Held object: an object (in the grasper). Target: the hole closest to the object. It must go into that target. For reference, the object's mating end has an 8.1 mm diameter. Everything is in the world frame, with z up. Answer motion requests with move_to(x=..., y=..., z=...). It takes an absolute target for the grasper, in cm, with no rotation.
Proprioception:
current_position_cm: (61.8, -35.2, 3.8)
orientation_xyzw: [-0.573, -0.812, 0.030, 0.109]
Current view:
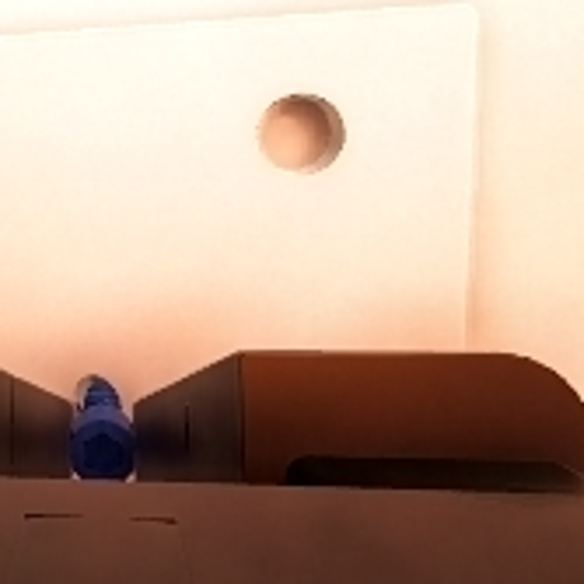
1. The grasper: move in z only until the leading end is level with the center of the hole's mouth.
move_to(x=61.8, y=-35.2, z=3.6)
